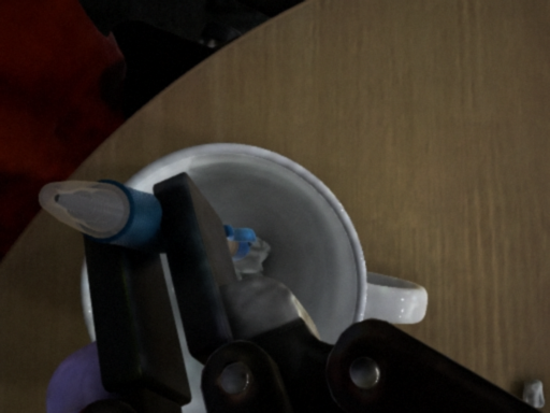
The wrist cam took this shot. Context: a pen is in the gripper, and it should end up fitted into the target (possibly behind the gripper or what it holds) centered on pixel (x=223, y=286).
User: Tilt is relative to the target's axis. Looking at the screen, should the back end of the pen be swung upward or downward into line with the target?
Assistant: downward

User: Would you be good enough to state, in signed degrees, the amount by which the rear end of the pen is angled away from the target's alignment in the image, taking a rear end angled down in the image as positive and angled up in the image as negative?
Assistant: -7°

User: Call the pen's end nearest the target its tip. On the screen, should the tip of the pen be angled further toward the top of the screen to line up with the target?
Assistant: Yes

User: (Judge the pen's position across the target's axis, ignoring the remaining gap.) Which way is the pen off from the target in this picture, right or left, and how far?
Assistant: Right, 9.7 mm

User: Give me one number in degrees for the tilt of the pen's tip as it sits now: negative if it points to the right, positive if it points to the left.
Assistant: -8°

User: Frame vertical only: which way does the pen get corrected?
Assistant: Toward the bottom
